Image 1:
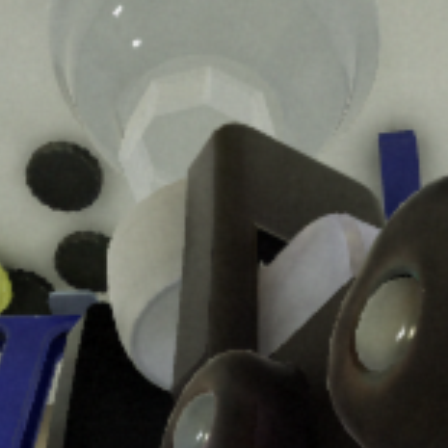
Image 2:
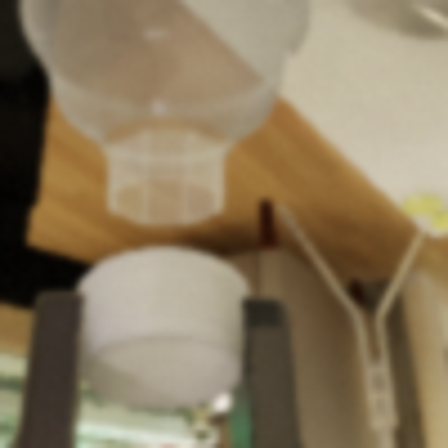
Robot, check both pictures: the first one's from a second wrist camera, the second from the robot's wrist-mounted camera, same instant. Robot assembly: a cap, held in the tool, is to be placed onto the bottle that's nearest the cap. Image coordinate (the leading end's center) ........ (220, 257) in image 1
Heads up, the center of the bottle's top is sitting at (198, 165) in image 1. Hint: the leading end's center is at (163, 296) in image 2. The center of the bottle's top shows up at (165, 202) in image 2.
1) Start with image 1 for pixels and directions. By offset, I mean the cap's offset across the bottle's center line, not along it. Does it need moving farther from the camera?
No.
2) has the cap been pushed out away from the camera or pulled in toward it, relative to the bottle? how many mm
pushed out away from the camera, 1.6 mm
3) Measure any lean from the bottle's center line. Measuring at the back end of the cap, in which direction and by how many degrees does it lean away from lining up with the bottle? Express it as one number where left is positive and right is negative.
-11°
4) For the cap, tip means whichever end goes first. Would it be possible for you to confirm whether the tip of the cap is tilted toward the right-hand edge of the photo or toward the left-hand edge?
It is tilted toward the left-hand edge.
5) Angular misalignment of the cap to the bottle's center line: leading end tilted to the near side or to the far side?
Near side
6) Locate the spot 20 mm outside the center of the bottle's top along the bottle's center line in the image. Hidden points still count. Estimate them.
(187, 251)
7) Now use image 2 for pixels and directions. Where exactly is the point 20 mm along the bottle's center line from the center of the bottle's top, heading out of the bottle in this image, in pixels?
(163, 313)
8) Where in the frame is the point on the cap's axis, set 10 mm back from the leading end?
(162, 355)
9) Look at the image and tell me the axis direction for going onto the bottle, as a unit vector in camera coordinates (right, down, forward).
[-0.02, -0.80, 0.60]
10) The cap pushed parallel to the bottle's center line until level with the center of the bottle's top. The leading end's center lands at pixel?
(165, 192)
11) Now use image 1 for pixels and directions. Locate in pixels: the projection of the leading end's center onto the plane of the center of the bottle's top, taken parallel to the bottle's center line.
(225, 177)
